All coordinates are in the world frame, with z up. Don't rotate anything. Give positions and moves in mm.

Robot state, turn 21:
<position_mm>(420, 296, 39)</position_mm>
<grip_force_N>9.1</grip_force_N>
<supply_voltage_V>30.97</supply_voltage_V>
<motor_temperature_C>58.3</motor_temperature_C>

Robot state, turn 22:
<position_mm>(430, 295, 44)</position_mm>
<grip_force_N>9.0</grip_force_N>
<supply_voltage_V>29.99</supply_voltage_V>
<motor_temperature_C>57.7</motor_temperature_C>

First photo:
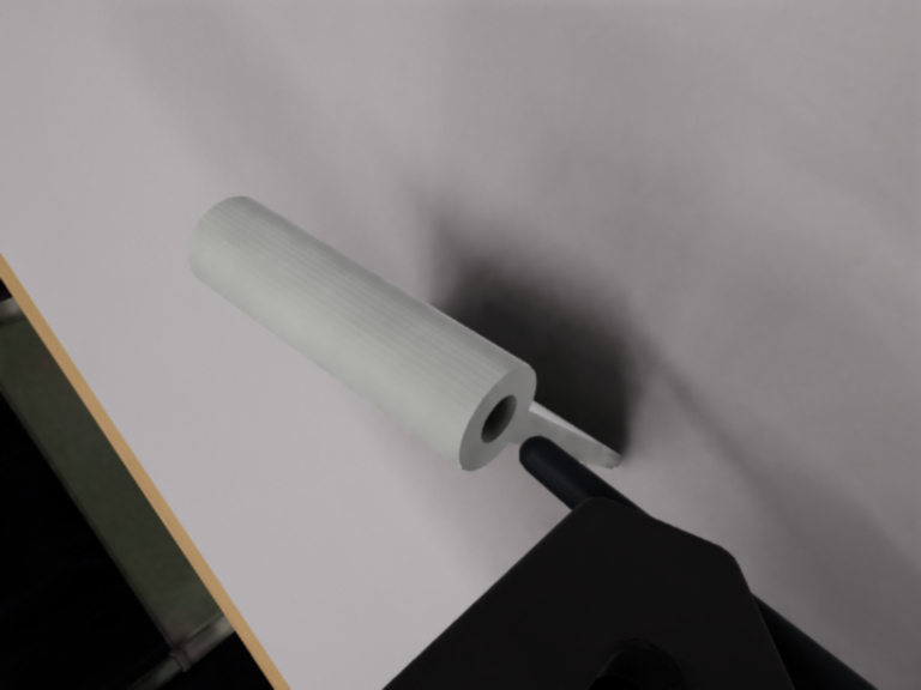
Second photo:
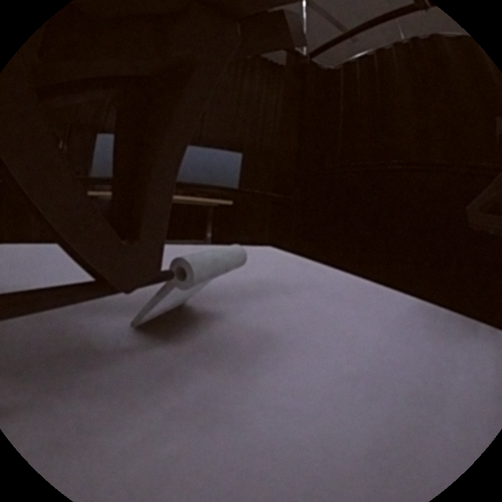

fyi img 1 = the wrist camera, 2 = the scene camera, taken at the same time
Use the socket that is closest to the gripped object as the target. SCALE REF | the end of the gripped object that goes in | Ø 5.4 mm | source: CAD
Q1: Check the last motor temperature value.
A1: 57.7 C

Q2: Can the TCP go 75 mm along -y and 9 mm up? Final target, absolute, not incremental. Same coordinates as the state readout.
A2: (430, 220, 53)
